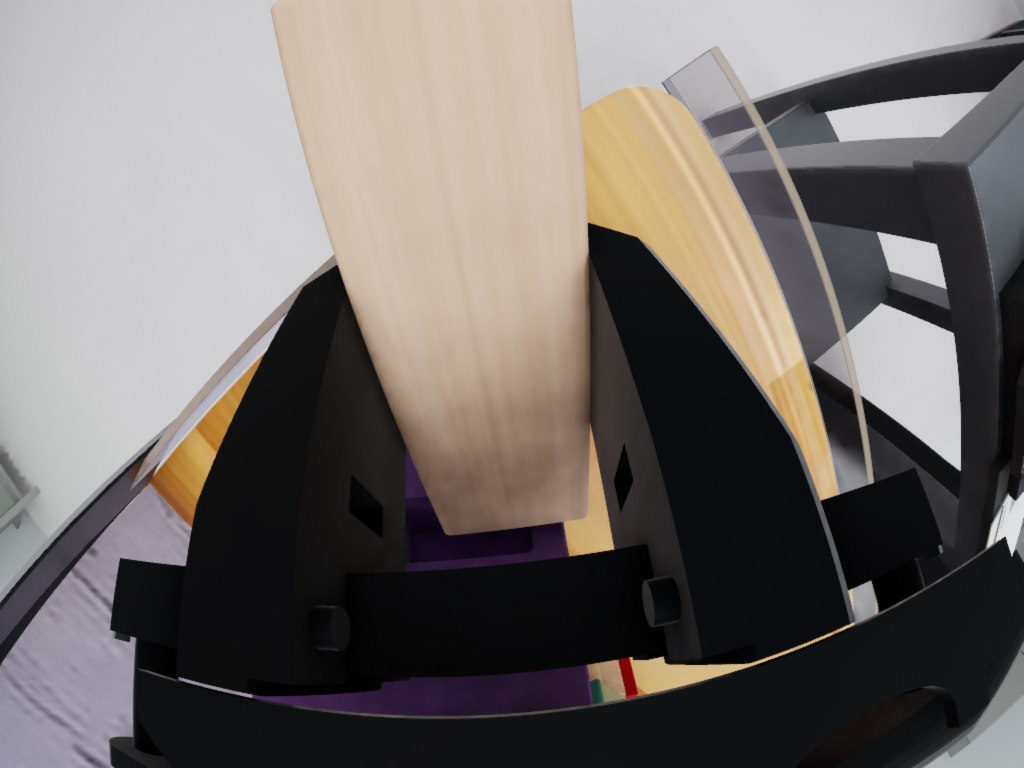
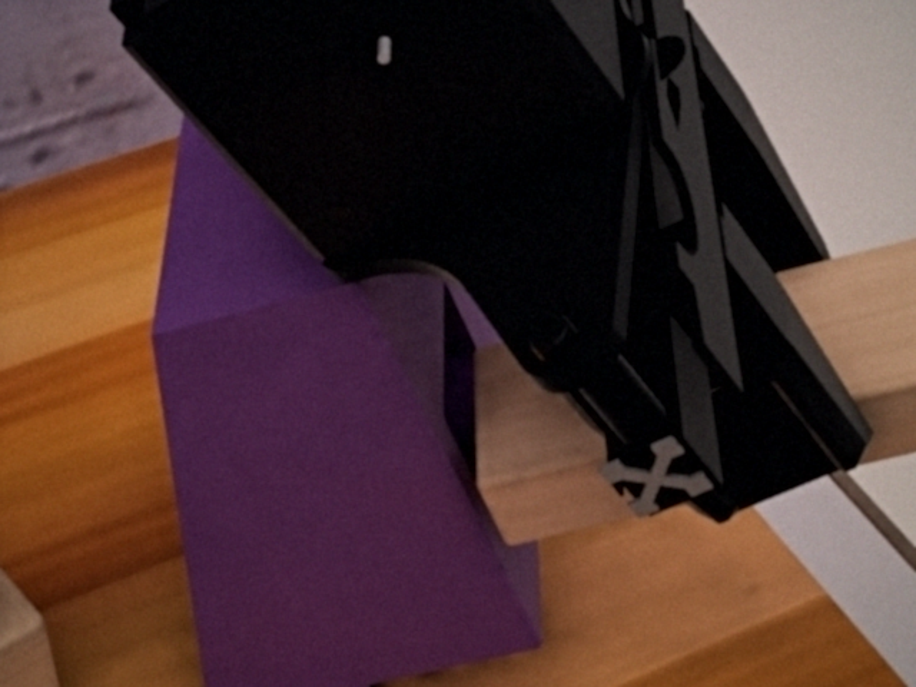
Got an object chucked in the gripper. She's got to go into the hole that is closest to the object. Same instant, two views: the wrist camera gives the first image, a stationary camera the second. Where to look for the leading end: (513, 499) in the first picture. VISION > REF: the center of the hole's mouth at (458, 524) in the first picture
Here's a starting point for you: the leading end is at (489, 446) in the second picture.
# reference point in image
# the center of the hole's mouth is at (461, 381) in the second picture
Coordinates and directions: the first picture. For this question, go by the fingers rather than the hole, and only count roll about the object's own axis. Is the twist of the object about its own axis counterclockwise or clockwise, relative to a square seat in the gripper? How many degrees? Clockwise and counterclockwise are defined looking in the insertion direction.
1° counterclockwise
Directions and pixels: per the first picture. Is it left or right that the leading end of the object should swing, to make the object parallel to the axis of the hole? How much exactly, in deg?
0°
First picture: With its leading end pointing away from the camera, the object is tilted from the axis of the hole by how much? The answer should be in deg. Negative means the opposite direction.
0
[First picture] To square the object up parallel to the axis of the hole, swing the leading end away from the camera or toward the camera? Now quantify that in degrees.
0°
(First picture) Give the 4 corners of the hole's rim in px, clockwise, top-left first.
(393, 499), (525, 485), (533, 551), (386, 563)
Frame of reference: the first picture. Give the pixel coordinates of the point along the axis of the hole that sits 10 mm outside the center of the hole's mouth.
(447, 498)
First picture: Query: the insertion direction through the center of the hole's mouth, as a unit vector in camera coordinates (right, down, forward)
[0.10, 0.75, 0.65]
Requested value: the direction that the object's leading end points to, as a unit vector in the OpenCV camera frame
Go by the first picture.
[0.11, 0.75, 0.65]
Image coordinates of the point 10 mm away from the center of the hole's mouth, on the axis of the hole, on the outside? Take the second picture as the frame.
(523, 366)
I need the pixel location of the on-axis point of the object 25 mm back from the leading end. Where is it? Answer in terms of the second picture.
(649, 407)
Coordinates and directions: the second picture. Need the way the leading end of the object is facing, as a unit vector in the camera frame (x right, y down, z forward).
[-0.95, 0.24, 0.22]
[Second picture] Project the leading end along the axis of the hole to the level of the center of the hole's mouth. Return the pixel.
(467, 451)
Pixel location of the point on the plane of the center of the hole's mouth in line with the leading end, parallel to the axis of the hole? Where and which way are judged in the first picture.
(515, 508)
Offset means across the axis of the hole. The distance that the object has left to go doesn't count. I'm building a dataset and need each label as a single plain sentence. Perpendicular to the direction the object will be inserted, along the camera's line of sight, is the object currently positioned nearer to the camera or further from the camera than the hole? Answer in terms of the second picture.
It is positioned nearer to the camera.
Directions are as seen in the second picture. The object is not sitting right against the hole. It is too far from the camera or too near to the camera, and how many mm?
Too near to the camera, by 6.9 mm.
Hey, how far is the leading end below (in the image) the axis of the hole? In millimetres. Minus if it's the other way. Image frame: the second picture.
+10.6
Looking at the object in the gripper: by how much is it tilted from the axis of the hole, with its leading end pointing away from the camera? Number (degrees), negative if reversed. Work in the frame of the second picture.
-1
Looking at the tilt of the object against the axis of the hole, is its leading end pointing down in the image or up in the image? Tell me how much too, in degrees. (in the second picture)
0°
